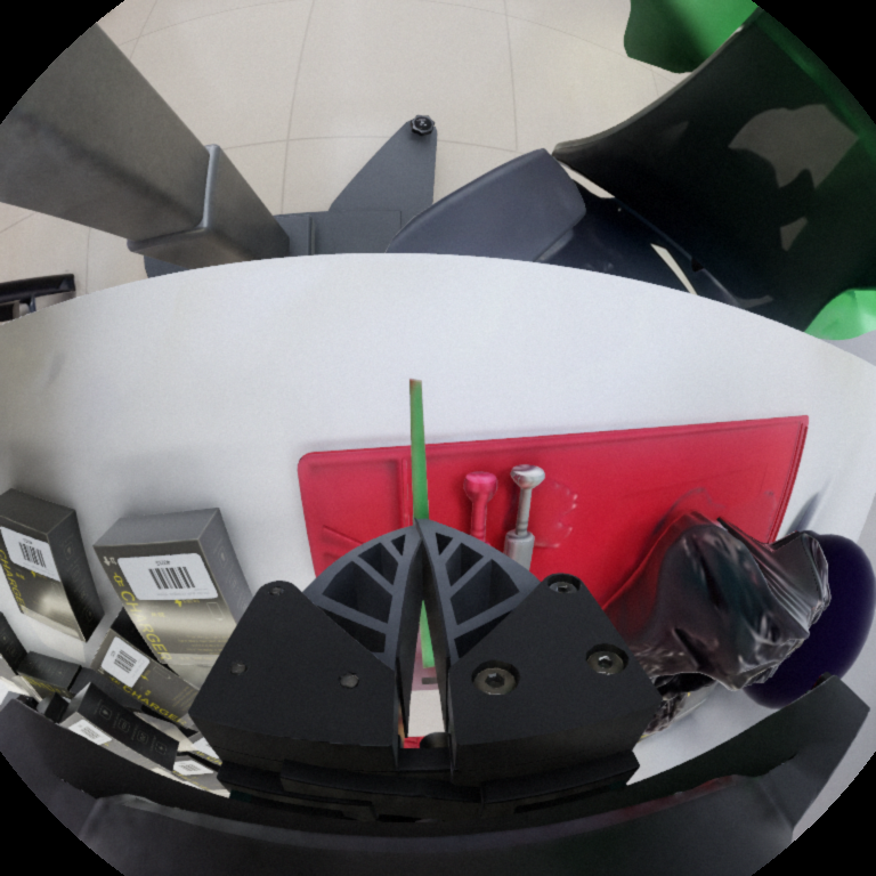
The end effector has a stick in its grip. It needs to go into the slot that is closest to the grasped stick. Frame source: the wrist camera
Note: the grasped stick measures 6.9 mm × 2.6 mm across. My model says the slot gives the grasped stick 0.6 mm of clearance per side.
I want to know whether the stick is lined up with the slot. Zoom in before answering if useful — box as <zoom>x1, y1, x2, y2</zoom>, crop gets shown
<zoom>390, 590, 510, 710</zoom>
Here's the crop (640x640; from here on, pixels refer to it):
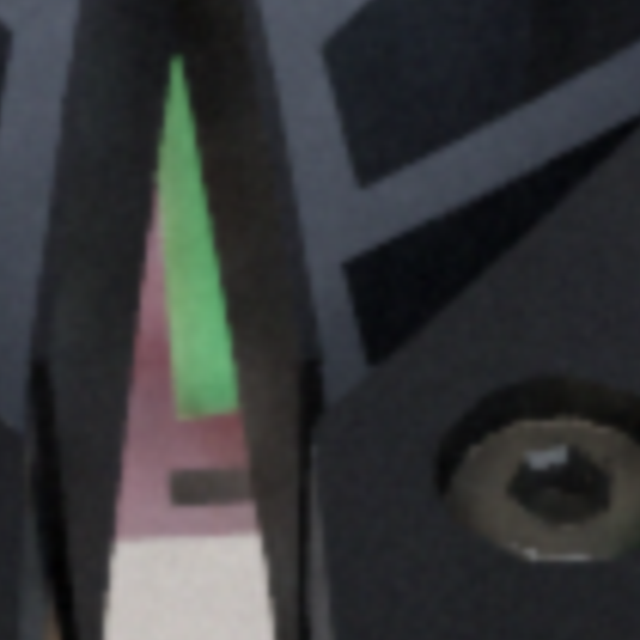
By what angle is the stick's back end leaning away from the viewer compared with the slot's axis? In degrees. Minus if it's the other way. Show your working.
Leading end at [212, 411]
30 mm back along its center line: [197, 183]
If it were straight, that would be at [196, 172]
The difference has a component of 10.0 px toward the viewer
At about 9.41 px/mm, that's 10.0 / 9.41 = 1.1 mm
Its back end leans asin(1.1 / 30) = 2° that way, so its leading end points away from the viewer
So: -2
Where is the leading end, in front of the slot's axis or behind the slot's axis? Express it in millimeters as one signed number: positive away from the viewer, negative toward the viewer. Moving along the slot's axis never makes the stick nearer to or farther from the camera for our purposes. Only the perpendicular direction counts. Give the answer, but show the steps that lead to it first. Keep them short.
Leading end at [212, 411], slot at [218, 486]
Gap along the axis ≈ 2.6 mm
Pushed straight in, it lands at [214, 429]
Its miss has a component of 57.3 px away from the viewer
Scale that way ≈ 9.18 px/mm
Offset = 57.3 / 9.18 = 6.2 mm
So: 6.2
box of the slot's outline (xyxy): [167, 464, 270, 507]
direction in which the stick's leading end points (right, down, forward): [0.02, 0.94, 0.33]
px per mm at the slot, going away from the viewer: 9.4
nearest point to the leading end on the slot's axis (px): [216, 468]
